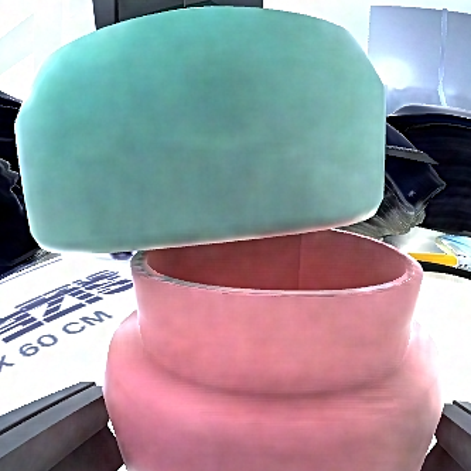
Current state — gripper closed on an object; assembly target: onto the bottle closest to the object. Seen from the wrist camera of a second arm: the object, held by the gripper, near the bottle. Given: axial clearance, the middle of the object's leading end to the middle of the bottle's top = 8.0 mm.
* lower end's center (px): (203, 202)
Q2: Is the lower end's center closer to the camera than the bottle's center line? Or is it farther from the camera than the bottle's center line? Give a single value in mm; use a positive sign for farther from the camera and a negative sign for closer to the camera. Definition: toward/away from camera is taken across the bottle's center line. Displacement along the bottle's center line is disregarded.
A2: 11
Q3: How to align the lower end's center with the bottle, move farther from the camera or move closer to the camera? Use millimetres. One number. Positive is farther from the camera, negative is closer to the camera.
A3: -11
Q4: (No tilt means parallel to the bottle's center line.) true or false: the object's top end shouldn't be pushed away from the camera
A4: false
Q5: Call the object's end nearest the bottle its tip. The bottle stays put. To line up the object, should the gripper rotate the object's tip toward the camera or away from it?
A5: Rotate the tip 3° toward the camera.
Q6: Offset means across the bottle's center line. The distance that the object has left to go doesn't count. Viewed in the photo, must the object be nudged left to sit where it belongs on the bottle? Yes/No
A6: No
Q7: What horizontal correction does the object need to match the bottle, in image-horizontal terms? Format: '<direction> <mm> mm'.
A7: right 15 mm
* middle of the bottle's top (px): (276, 246)
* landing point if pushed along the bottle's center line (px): (204, 236)
